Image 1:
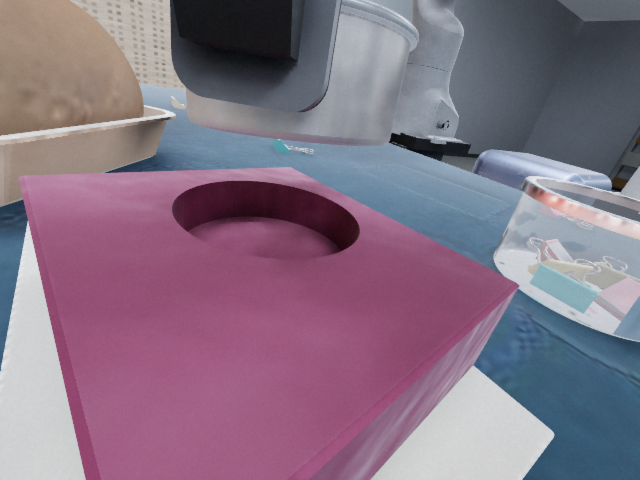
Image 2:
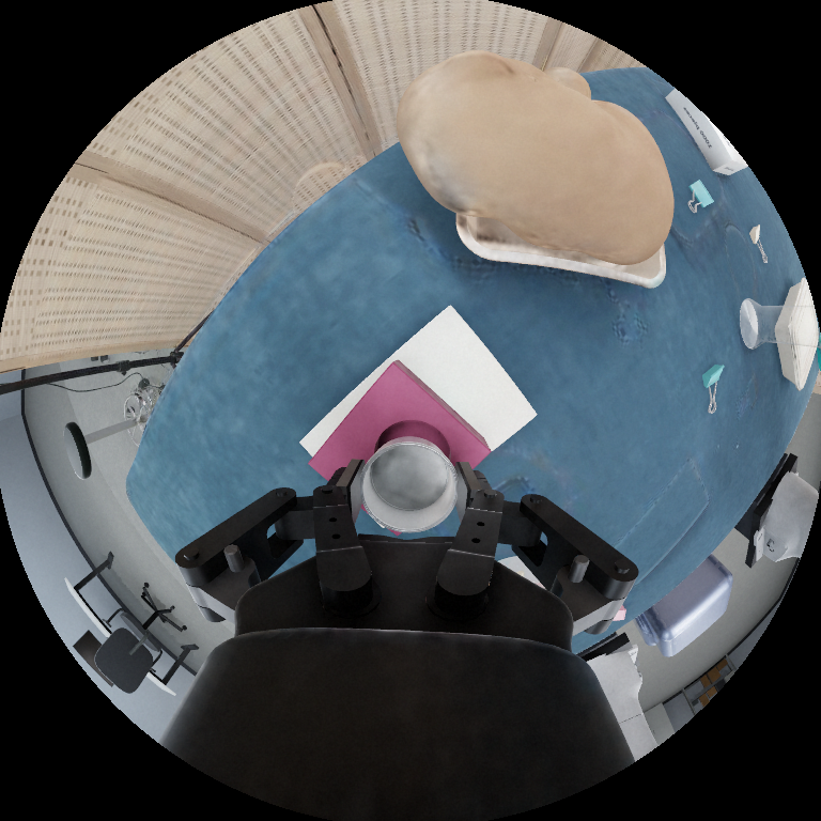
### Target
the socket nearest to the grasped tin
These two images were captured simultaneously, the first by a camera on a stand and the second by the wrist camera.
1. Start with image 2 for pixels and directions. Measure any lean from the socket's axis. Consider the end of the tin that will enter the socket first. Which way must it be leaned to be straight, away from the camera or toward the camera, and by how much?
Toward the camera, 5.5°

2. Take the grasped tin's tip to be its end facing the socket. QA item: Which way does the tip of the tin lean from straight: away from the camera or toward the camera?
The tip leans 5.5° away from the camera.

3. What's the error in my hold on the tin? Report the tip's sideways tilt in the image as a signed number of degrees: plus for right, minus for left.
-3.3°

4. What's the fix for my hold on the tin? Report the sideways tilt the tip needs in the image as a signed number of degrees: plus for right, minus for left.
3.3°

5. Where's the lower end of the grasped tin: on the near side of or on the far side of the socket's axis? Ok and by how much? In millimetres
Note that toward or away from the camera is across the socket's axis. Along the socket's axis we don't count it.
far side, 2.5 mm
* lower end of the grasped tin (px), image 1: (292, 132)
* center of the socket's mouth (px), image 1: (271, 211)
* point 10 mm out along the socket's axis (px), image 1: (276, 175)
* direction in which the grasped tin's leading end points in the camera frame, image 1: [-0.11, 0.92, 0.38]
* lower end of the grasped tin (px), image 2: (409, 475)
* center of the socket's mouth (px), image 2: (412, 457)
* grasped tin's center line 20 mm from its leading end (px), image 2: (409, 489)
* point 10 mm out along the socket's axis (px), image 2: (410, 463)
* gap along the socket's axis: 21.5 mm
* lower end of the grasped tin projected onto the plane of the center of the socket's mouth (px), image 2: (412, 461)
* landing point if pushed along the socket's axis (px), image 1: (280, 213)
